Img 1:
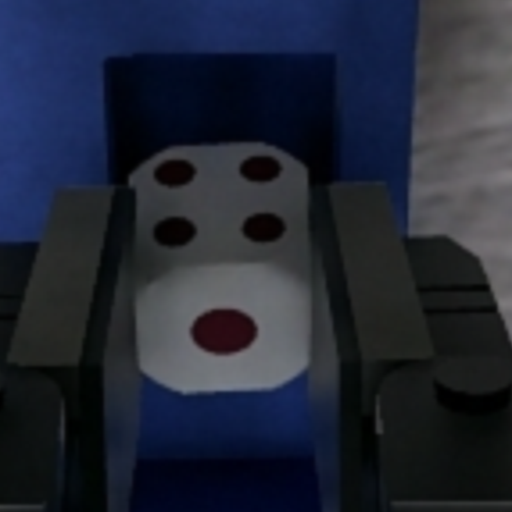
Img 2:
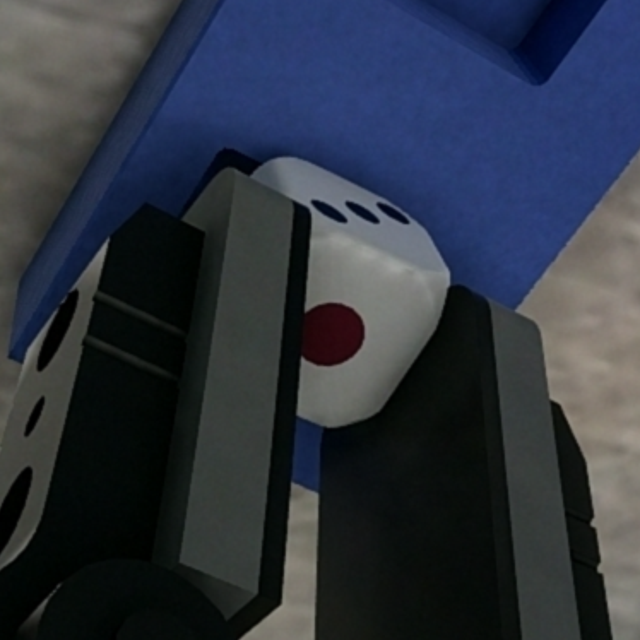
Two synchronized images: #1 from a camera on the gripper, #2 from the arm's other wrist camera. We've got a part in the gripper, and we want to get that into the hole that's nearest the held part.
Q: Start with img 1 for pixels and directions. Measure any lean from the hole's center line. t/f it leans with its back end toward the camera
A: false
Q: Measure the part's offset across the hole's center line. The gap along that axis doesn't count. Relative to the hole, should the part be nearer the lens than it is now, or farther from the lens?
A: Nearer
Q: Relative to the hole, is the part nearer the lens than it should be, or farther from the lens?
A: Farther
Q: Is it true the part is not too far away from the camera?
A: No
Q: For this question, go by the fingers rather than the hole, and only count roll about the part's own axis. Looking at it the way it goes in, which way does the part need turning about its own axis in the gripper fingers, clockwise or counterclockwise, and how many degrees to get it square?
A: 2° clockwise
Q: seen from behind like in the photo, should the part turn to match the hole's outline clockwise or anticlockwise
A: clockwise
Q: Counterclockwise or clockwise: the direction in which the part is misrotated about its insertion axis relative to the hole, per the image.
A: counterclockwise
